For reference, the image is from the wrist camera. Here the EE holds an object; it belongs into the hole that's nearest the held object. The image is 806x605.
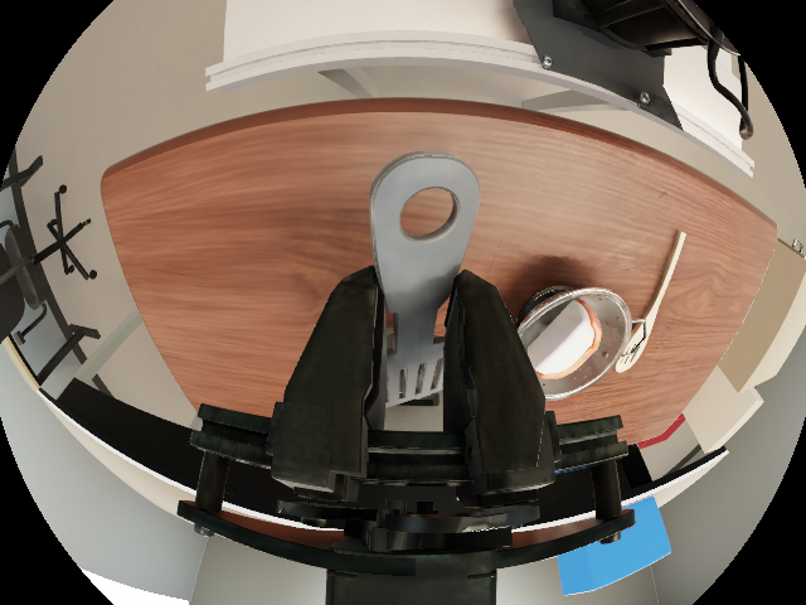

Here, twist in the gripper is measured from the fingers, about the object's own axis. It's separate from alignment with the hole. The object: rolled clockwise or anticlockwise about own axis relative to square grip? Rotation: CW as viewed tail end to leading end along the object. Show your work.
Across its leading end, its midline runs from (378, 407) to (436, 390)
Square in the fingers, that would run from (377, 397) to (438, 399)
So it's rolled about 20° anticlockwise
=> Anticlockwise
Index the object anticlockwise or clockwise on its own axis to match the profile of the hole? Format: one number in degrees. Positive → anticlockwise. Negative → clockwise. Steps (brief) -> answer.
Across its leading end, its midline runs from (378, 407) to (436, 390)
Matched to the hole, that would run from (377, 397) to (438, 399)
So it's rolled about 20° anticlockwise
=> -20
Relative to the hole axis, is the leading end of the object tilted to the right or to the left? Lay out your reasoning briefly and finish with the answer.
Leading end at (408, 399)
50 mm back along its center line: (415, 326)
If it were straight, that would be at (408, 380)
The difference has a component of 7.4 px to the right
At about 3.6 px/mm, that's 7.4 / 3.6 = 2.1 mm
Its tail end leans asin(2.1 / 50) = 2° that way, so its leading end points to the left
=> Left
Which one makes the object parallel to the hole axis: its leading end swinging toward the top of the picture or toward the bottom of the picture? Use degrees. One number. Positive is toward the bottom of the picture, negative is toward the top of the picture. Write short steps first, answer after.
Leading end at (408, 399)
50 mm back along its center line: (415, 326)
If it were straight, that would be at (408, 380)
The difference has a component of 56.2 px toward the top of the picture
At about 3.47 px/mm, that's 56.2 / 3.47 = 16.2 mm
Its tail end leans asin(16.2 / 50) = 19° that way, so its leading end points toward the bottom of the picture
=> -19
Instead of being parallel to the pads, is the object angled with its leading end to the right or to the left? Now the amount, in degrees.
1 deg left
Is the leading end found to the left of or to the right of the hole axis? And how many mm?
7.1 mm right
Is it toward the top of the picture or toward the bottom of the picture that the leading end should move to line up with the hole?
Up
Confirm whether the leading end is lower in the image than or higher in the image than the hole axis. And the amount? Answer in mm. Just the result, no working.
0.9 mm lower
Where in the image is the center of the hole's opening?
(392, 398)
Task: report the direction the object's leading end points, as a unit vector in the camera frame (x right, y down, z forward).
[-0.03, 0.69, 0.72]
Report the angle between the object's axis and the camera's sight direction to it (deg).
25
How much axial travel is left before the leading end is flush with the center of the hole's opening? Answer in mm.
Hard to tell when looking along the axis: probably 1 to 15 mm. A side view would help.
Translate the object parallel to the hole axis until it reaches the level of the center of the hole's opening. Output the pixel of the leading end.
(408, 400)
